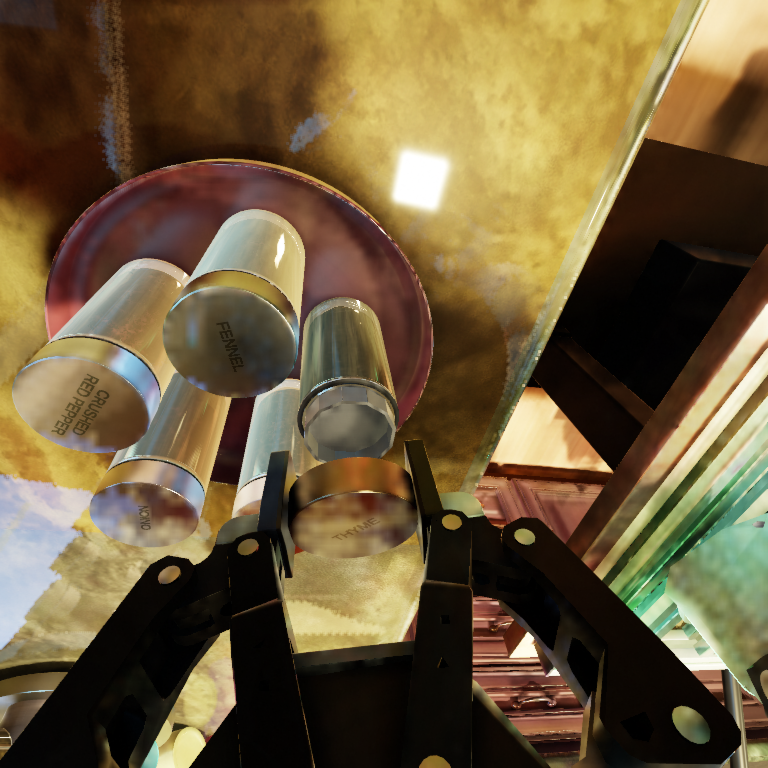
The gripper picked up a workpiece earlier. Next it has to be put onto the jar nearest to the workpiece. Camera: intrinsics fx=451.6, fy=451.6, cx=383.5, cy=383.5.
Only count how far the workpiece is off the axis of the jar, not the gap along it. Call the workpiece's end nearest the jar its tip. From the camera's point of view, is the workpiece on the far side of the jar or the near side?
The near side
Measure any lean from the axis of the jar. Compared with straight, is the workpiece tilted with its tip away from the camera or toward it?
It's tilted with its tip toward the camera.
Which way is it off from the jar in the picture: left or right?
Left
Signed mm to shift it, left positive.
-0.6 mm
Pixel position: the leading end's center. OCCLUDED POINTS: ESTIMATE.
[352, 494]
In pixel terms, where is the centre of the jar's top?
[350, 436]
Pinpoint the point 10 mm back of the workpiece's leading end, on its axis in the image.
[354, 521]
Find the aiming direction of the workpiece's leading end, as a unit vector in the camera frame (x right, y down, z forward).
[-0.12, -0.70, 0.71]
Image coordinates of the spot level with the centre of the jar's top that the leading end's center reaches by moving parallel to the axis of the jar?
[348, 432]
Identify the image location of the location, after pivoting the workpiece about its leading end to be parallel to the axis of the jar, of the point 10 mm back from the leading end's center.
[354, 518]
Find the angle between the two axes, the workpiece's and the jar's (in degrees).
9°
